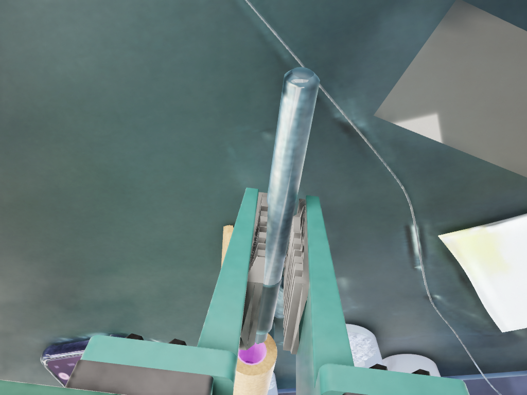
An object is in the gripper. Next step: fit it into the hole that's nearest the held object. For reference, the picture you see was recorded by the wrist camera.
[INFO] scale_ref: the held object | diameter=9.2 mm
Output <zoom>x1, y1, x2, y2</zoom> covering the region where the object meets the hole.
<zoom>200, 290, 300, 390</zoom>
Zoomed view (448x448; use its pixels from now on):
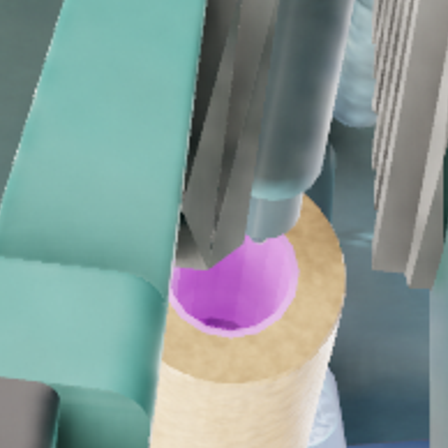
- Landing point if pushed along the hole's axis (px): (252, 268)
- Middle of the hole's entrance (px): (229, 270)
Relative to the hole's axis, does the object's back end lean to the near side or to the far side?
Far side
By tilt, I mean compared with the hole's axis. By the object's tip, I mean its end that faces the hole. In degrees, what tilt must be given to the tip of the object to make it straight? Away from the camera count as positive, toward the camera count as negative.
+5°
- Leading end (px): (257, 238)
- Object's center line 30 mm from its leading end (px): (289, 47)
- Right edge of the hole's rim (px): (291, 282)
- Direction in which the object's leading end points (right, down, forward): [-0.10, 0.72, 0.68]
